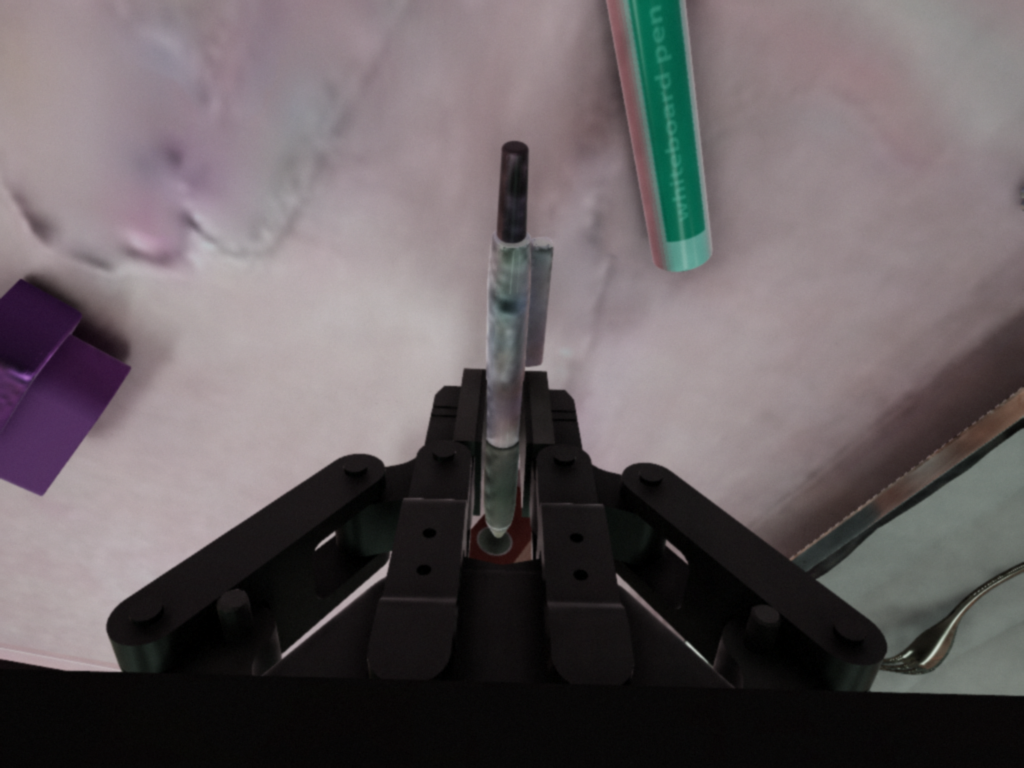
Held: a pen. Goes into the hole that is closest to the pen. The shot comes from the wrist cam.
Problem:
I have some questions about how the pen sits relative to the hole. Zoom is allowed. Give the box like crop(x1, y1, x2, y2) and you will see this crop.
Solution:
crop(410, 430, 570, 590)
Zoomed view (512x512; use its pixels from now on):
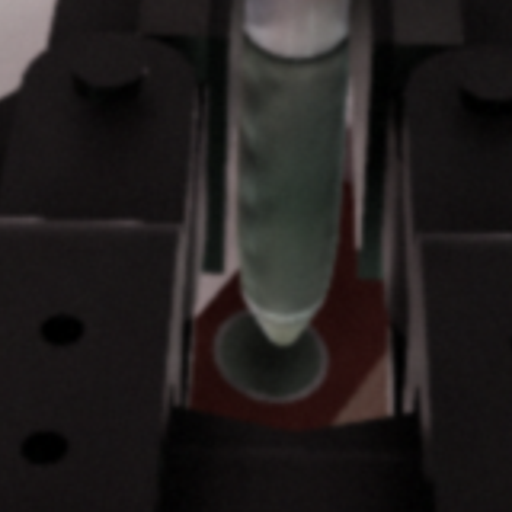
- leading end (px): [282, 334]
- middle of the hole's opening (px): [270, 354]
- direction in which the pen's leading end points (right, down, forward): [-0.04, 0.69, 0.72]
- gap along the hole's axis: 4.3 mm
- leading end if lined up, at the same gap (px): [278, 329]
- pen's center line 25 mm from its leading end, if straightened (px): [328, 178]
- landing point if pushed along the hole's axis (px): [275, 358]
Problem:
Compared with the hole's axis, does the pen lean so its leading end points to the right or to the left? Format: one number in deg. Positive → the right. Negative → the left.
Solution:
7.5
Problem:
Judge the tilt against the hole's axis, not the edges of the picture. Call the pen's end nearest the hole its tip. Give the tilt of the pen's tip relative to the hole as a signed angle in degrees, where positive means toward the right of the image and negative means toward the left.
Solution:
+7.5°
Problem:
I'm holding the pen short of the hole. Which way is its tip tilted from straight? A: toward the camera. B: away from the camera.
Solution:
B
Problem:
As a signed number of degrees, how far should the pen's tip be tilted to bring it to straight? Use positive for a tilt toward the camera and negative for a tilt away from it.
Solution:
+8.5°
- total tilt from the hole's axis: 11.4°
